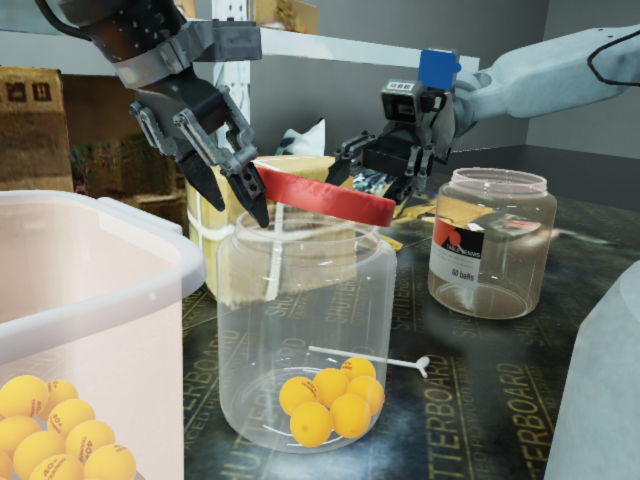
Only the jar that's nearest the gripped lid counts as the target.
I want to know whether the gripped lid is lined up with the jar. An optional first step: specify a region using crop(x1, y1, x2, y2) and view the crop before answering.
crop(160, 20, 530, 390)
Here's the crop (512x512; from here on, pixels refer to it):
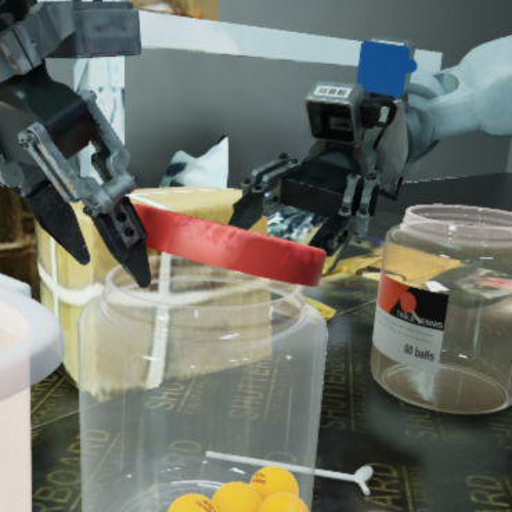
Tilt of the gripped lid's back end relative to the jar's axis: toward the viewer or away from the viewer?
Away
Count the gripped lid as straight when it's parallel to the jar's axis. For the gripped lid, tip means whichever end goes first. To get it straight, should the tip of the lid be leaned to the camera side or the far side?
Lean it 11° to the far side.
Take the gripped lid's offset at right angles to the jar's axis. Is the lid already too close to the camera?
Yes
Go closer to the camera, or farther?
Farther.
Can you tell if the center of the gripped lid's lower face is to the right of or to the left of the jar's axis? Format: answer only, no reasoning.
Right
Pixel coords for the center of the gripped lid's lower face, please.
(221, 260)
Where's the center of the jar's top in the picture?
(204, 277)
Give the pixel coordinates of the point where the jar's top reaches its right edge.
(302, 281)
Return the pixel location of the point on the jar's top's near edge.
(202, 308)
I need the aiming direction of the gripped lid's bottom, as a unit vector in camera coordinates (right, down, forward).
[-0.24, 0.96, 0.12]
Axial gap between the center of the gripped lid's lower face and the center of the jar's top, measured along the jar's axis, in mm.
21.1 mm
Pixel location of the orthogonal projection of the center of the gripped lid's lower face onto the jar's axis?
(205, 248)
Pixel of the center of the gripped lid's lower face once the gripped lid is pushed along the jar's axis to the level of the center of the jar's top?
(220, 292)
